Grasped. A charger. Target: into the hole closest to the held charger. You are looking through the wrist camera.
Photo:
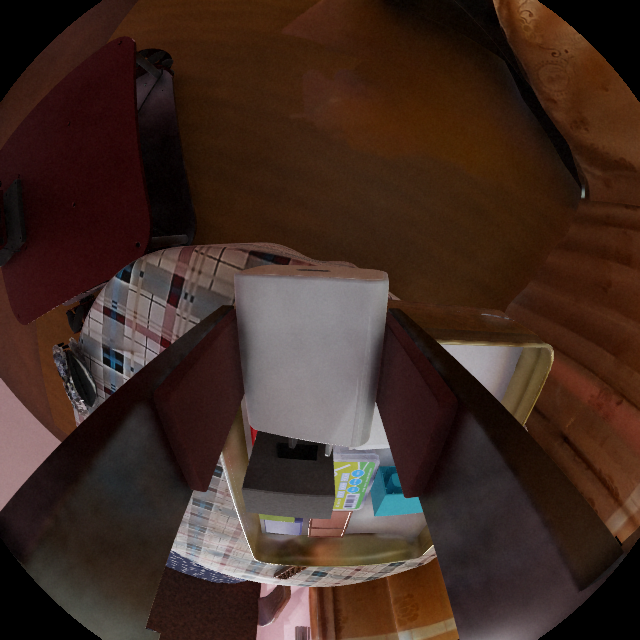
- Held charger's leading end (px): (310,450)
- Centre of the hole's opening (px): (296,451)
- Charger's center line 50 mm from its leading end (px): (311,310)
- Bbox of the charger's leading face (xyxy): [289, 441, 332, 459]
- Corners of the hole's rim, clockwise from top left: (276,442), (317,445), (317,460), (273,457)
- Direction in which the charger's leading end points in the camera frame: [-0.02, 0.95, 0.31]
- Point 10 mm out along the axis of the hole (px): (296,431)
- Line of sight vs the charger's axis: 44°
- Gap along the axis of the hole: 3 mm
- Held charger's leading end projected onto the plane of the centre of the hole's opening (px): (310,456)
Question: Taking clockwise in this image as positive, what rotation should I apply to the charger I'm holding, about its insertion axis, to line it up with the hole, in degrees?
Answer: -15°
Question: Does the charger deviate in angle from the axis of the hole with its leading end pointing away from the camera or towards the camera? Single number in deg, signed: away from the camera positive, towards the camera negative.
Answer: -1
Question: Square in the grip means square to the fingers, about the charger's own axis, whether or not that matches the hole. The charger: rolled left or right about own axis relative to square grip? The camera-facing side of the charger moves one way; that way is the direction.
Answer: Left
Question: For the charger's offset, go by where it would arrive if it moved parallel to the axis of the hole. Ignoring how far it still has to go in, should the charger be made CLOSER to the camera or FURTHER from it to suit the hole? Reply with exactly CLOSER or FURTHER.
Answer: FURTHER
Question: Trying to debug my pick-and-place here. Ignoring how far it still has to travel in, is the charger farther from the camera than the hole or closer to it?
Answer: Closer
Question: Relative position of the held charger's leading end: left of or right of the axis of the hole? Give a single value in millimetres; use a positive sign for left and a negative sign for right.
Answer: -5
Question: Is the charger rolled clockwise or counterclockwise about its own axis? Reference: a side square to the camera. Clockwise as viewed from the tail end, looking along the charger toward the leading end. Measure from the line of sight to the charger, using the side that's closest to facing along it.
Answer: Clockwise
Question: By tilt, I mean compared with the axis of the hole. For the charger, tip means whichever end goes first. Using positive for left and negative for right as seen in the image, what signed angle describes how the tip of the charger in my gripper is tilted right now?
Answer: -3°
